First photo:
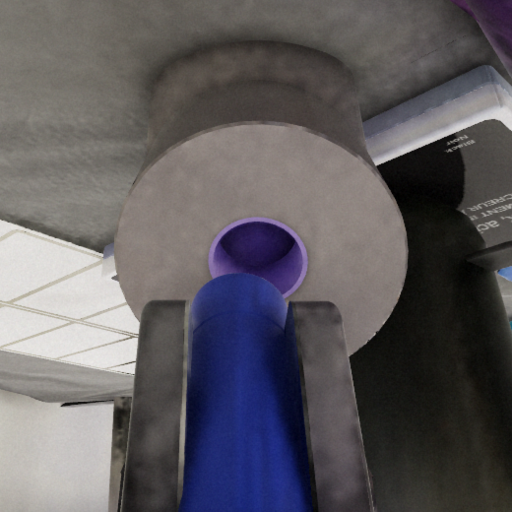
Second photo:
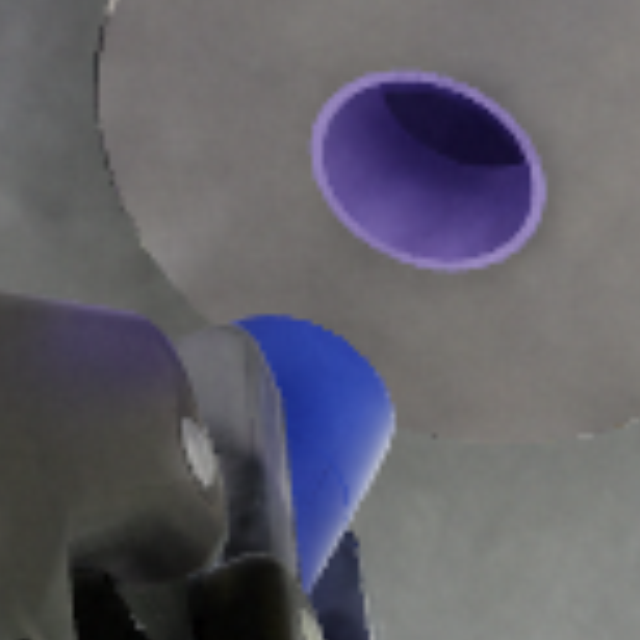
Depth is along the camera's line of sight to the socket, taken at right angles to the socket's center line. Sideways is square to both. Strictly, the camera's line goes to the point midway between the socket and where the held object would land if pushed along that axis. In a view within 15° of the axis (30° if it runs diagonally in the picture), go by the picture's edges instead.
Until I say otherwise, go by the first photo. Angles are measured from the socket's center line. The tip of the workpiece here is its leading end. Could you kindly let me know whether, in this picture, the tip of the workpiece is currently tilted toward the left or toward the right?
The tip is tilted toward the left.
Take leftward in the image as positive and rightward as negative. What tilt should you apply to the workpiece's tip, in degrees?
-2°
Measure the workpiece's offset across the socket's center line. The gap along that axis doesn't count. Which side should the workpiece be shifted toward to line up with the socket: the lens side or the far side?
the far side
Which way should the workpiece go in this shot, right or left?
It should go right.
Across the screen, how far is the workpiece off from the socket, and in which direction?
4 mm to the left
